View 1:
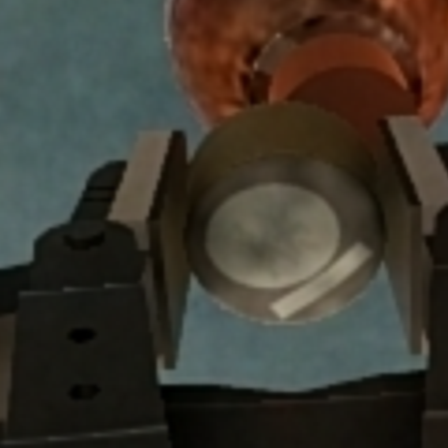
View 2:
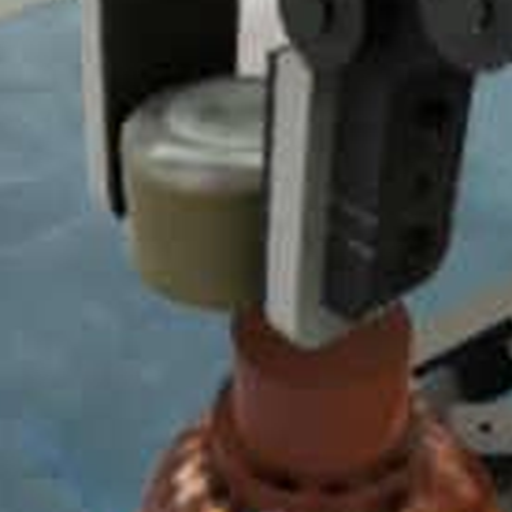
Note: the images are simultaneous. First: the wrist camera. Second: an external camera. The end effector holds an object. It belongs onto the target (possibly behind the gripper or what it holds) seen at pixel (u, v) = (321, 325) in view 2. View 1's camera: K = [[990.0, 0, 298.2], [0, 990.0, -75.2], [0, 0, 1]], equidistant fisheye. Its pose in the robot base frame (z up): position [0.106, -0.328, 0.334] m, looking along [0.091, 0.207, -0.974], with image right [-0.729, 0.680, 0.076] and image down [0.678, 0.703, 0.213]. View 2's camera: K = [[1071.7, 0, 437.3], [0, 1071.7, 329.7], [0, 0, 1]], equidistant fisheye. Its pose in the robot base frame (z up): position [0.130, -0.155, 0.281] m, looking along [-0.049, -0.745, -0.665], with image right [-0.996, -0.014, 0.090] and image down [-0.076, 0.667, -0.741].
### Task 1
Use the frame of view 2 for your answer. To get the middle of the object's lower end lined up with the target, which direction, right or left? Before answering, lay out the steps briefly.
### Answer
Leading end at (241, 239), target at (321, 325)
Gap along the axis ≈ 10.2 mm
Pushed straight on, it lands at (243, 297)
Its miss has a component of 78.2 px left
Scale that way ≈ 7.19 px/mm
Offset = 78.2 / 7.19 = 10.9 mm
Answer: right

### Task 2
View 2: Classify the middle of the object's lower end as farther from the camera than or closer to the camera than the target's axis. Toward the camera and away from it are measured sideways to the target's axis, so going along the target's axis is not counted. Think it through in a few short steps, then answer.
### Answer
View 2: leading end at (241, 239), target at (321, 325)
View 1: leading end at (282, 189), target at (347, 134)
Let g be the gap along the axis, d the offset away from view 2's camera, and s the offset to the right in view 2
s ≈ -10.9 mm
In view 2 it looks 11.3 mm out along the axis: 0.74 g + 0.67 d + 0.03 s = 11.3
In view 1 it looks 5.5 mm out along the axis: 0.43 g - 0.74 d - 0.51 s = 5.5
Solving: g = 10.2 mm, d = 6.0 mm
Answer: farther
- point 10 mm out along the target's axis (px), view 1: (355, 160)
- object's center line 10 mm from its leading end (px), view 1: (284, 219)
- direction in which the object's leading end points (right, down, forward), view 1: [-0.05, -0.21, 0.98]
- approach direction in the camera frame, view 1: [-0.08, -0.21, 0.97]
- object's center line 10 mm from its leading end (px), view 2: (238, 177)
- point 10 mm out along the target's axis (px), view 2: (323, 268)
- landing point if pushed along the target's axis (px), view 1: (278, 161)
